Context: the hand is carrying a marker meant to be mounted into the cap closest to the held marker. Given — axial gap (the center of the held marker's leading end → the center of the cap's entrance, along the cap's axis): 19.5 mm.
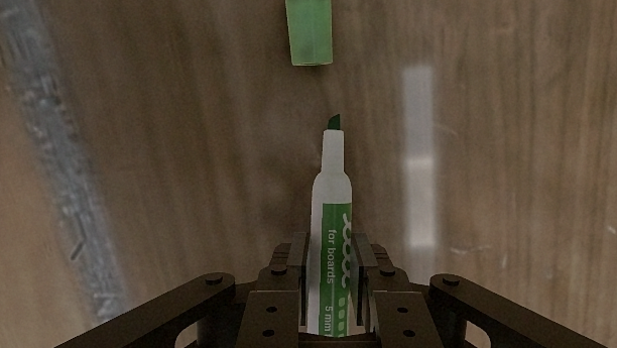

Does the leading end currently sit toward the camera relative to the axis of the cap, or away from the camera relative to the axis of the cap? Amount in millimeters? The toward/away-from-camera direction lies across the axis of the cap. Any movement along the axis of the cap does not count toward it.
Hard to tell from this view: probably between 20.0 mm toward and 3.0 mm away. I'd look again from closer, or from another side.
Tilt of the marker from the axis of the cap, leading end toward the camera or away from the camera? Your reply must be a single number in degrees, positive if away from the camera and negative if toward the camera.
10
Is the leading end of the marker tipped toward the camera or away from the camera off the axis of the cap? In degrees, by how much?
away, 10 degrees
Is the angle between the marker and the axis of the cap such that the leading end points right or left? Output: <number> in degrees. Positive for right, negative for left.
5
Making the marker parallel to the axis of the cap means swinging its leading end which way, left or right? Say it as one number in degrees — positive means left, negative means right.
5
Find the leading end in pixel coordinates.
(336, 114)
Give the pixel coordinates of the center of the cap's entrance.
(312, 63)
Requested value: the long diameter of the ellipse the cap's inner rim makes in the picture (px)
25 px
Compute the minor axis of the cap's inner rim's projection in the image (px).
2 px
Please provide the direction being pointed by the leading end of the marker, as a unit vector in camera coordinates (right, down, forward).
[0.03, -1.00, -0.10]
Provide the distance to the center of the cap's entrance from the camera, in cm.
15.5 cm
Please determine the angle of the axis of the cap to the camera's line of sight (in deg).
86 degrees
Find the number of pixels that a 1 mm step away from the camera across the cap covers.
0.2
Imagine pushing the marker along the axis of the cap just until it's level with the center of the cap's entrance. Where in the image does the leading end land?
(333, 62)
